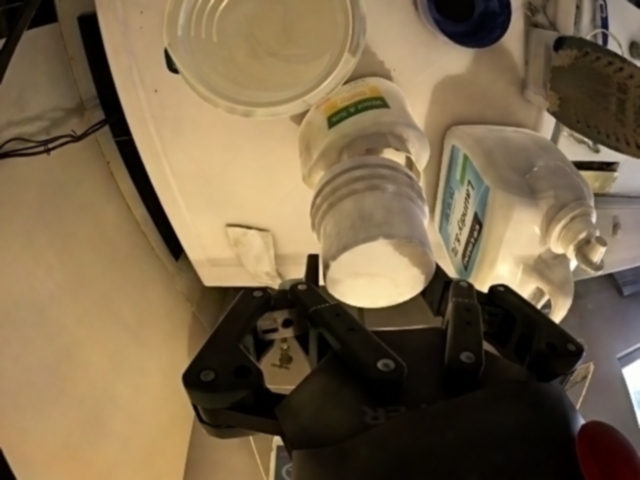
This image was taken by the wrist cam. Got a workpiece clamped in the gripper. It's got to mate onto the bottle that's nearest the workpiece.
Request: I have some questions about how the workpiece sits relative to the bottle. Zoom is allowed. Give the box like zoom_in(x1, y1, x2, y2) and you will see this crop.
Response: zoom_in(270, 150, 480, 360)
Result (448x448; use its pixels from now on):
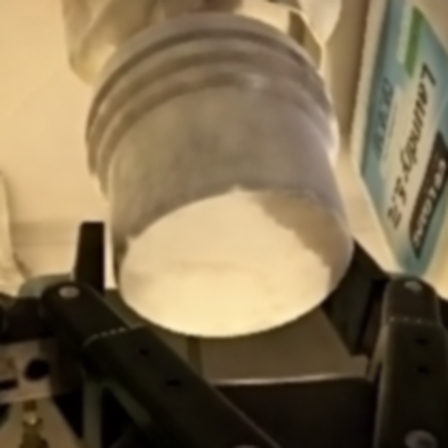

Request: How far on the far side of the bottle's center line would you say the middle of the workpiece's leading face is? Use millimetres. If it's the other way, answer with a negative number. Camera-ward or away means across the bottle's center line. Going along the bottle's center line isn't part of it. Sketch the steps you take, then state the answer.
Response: Leading end at (207, 114), bottle at (237, 76)
Gap along the axis ≈ 26.2 mm
Pushed straight on, it lands at (199, 69)
Its miss has a component of 15.0 px to the near side
Scale that way ≈ 2.38 px/mm
Offset = 15.0 / 2.38 = 6.3 mm
Final answer: -6.3
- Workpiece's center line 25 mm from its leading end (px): (217, 168)
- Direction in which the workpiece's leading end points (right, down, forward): [0.01, -0.70, 0.72]
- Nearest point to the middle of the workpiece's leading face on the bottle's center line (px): (249, 121)
